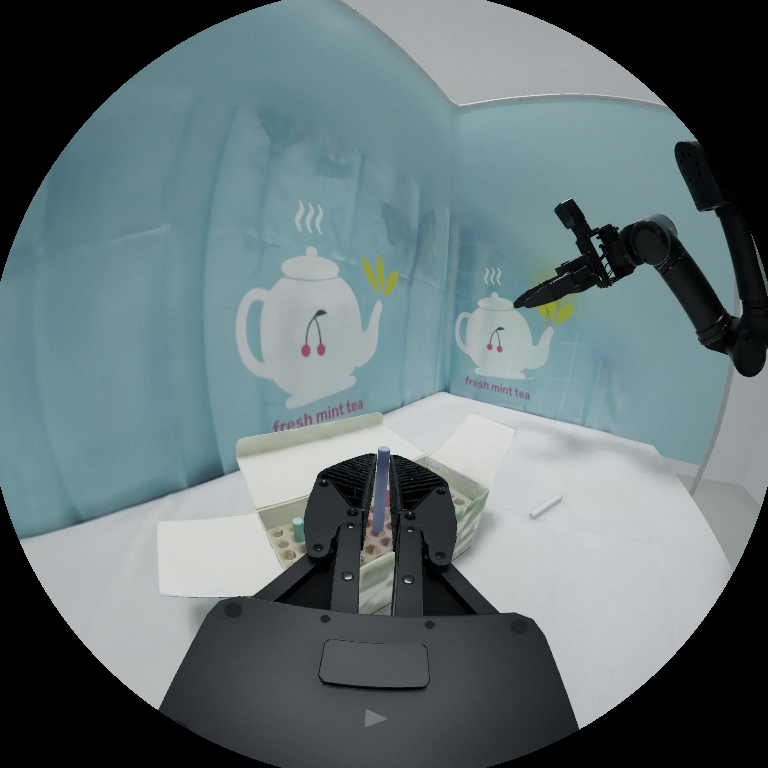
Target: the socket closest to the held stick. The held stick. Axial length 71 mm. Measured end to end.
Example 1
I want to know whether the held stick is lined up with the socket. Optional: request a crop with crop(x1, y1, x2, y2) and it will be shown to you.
crop(330, 470, 430, 570)
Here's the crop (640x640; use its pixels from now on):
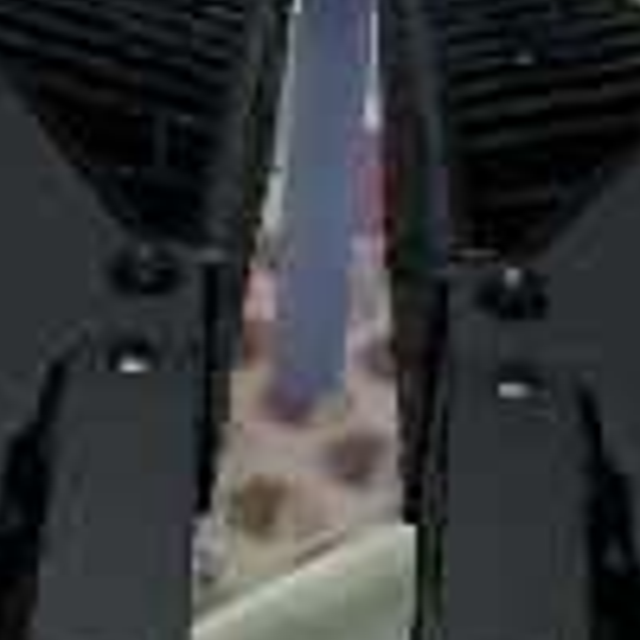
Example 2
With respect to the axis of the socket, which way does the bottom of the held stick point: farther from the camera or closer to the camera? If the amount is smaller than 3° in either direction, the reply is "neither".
neither
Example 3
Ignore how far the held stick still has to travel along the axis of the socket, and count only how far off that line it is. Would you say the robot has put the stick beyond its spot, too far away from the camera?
Yes
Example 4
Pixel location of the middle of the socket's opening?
(318, 403)
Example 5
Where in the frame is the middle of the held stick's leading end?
(305, 375)
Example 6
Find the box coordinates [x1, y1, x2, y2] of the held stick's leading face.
[269, 352, 341, 399]
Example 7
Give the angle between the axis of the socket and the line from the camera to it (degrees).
44
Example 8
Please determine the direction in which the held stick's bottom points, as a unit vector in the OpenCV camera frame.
[-0.07, 0.97, 0.22]
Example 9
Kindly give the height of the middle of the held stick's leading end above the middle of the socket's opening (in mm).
2.0
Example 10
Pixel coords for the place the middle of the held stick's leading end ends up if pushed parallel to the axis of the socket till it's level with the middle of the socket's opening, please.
(304, 386)
